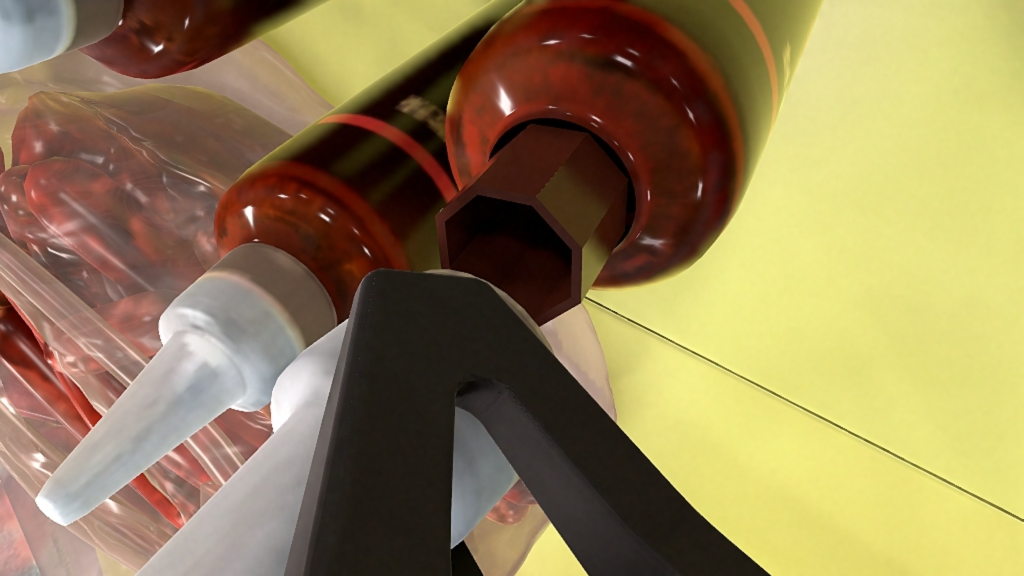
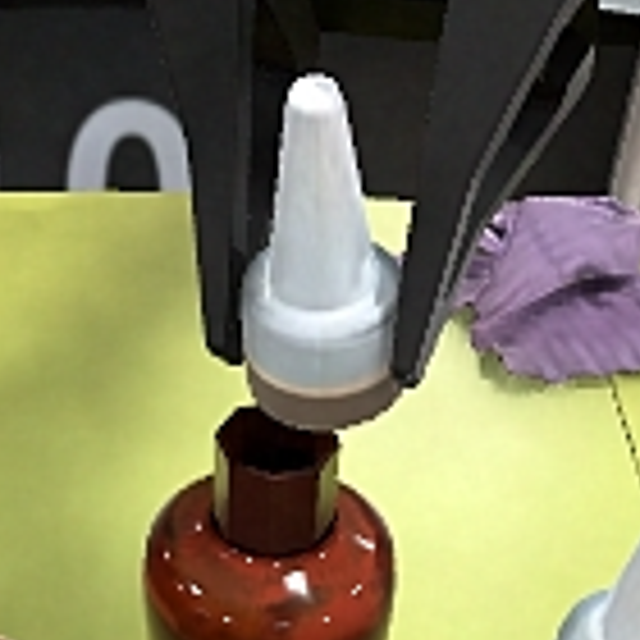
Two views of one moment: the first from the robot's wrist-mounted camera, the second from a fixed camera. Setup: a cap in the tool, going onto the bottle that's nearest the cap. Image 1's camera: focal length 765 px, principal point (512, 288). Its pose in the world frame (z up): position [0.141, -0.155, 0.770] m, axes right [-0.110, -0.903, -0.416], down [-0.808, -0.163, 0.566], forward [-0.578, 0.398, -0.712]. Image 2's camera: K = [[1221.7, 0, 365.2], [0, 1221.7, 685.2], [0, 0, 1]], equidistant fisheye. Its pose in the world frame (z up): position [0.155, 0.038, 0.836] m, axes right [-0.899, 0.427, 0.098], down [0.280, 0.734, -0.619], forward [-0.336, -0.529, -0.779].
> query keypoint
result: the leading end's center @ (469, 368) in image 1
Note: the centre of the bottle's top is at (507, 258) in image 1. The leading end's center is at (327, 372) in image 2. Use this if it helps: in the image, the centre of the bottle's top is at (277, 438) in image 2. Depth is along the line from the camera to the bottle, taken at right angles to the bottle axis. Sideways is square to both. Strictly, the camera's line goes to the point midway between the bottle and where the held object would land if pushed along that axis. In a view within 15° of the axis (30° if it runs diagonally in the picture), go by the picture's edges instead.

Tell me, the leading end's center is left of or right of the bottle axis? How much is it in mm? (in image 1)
Right, 4.5 mm
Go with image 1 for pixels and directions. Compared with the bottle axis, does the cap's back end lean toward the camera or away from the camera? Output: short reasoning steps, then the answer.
If it were straight, the cap would be seen about 51° from end-on
It's seen about 47° from end-on
Its back end leans 51 - 47 = 4° toward the camera, so its leading end points away from the camera
Answer: Toward
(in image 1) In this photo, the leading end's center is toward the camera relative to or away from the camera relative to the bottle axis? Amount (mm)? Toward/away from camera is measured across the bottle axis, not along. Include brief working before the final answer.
Image 1: leading end at (469, 368), bottle at (507, 258)
Image 2: leading end at (327, 372), bottle at (277, 438)
Let g be the gap along the axis, d the offset away from image 1's camera, and s the offset to the right in image 1
s ≈ 4.5 mm
In image 1 it looks 13.9 mm out along the axis: 0.68 g + 0.73 d - 0.02 s = 13.9
In image 2 it looks 7.8 mm across the axis (right is positive): 0.98 d + 0.18 s = 7.8
Solving: g = 12.9 mm, d = 7.1 mm
Answer: Away, 7.1 mm
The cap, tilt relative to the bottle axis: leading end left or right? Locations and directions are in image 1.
Right
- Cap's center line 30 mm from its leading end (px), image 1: (300, 518)
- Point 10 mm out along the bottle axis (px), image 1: (472, 302)
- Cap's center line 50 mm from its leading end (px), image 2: (314, 133)
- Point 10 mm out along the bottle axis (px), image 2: (280, 394)
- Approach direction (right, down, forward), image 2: [-0.10, 0.62, 0.78]
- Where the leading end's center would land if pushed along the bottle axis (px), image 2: (321, 429)
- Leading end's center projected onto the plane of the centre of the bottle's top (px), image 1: (511, 308)
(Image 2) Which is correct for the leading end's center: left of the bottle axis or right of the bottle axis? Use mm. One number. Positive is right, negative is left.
7.7
